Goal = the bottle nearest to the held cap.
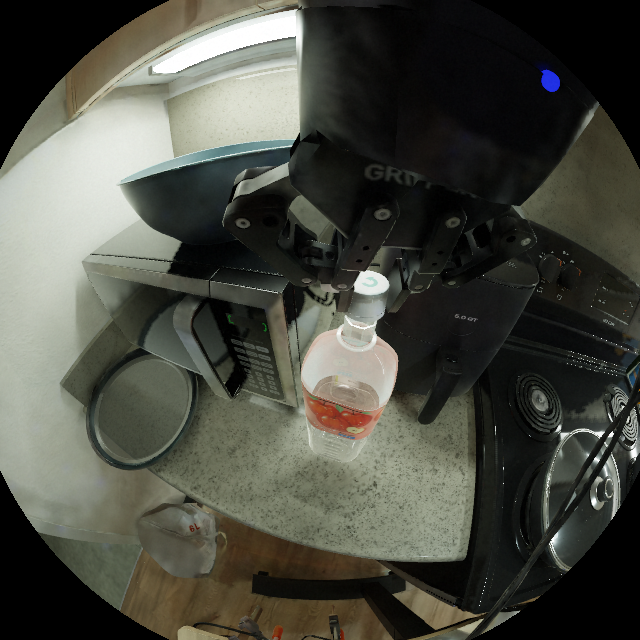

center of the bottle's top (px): (361, 316)
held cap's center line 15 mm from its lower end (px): (365, 291)
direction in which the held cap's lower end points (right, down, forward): [0.00, 0.72, 0.69]
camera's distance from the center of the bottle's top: 18.1 cm
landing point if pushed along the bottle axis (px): (361, 317)

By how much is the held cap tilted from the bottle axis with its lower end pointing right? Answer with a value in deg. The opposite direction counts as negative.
1

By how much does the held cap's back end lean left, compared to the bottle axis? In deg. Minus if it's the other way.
1

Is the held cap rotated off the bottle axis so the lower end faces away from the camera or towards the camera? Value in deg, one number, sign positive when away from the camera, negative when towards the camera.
-1
